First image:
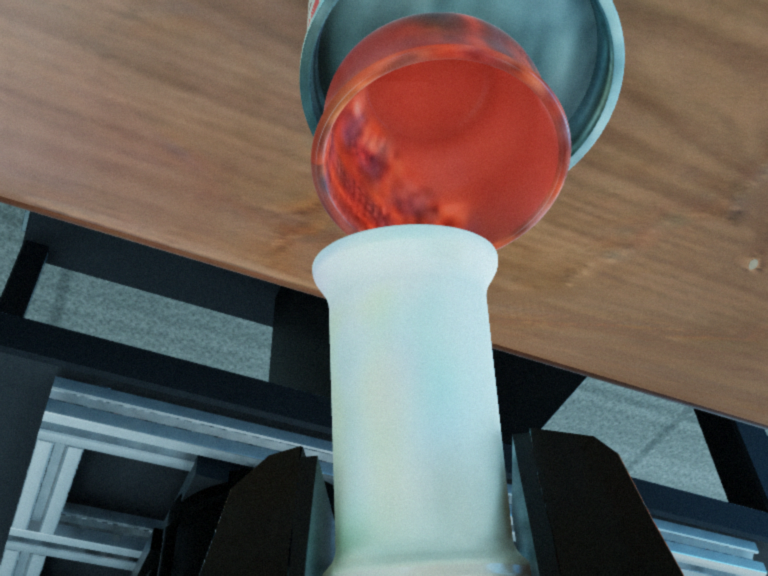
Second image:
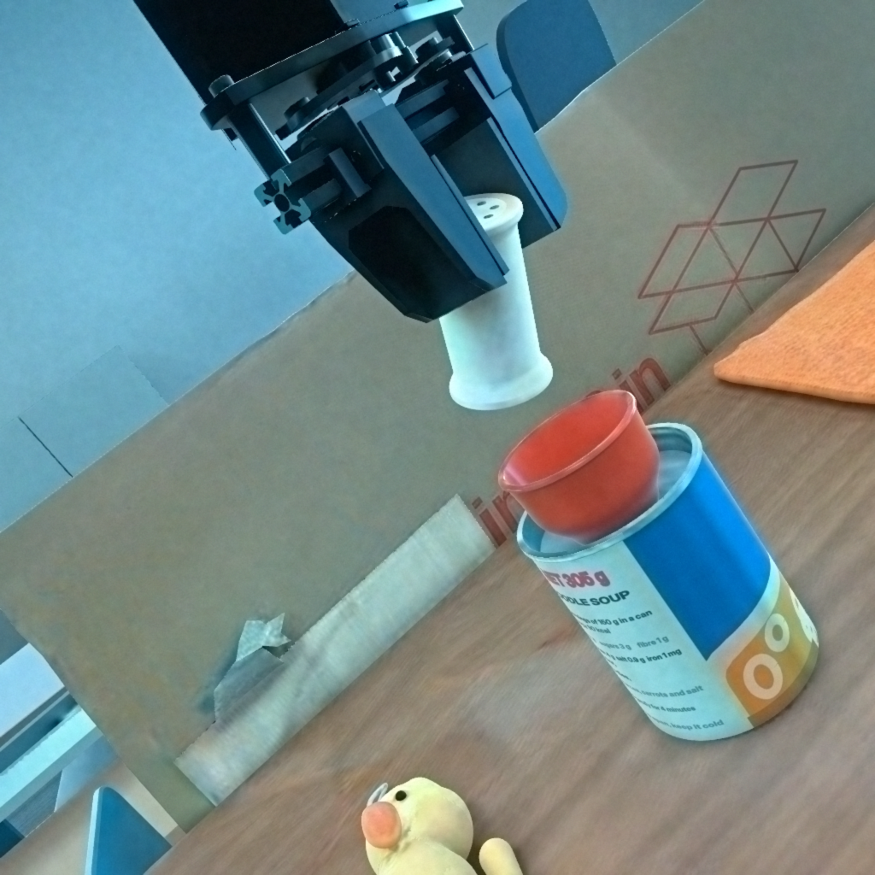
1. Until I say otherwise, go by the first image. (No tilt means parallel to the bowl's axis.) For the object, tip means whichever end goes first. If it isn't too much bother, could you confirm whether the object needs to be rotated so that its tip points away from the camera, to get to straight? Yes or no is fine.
Yes
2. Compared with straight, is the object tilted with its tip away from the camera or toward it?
It's tilted with its tip toward the camera.
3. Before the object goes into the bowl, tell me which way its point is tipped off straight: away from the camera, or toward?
Toward
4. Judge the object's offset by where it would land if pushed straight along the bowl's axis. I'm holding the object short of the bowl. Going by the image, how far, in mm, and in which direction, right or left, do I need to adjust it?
8.0 mm, right
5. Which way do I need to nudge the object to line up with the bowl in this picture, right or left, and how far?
Right, 8.0 mm
